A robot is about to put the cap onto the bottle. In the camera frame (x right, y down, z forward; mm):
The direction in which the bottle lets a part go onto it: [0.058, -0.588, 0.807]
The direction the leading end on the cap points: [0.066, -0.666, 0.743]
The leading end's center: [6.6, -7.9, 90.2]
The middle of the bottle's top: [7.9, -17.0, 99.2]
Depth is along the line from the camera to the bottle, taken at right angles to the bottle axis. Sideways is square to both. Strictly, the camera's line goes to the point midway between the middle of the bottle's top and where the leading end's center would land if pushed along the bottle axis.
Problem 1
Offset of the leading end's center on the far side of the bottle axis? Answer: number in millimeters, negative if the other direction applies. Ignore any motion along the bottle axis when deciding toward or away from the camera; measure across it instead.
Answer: 2.1
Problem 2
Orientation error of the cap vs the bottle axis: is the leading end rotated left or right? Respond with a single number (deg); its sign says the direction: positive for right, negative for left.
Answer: 1
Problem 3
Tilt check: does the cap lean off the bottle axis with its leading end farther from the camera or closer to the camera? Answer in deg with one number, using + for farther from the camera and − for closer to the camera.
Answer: -6
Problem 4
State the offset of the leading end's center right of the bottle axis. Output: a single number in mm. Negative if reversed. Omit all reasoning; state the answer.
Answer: -0.6
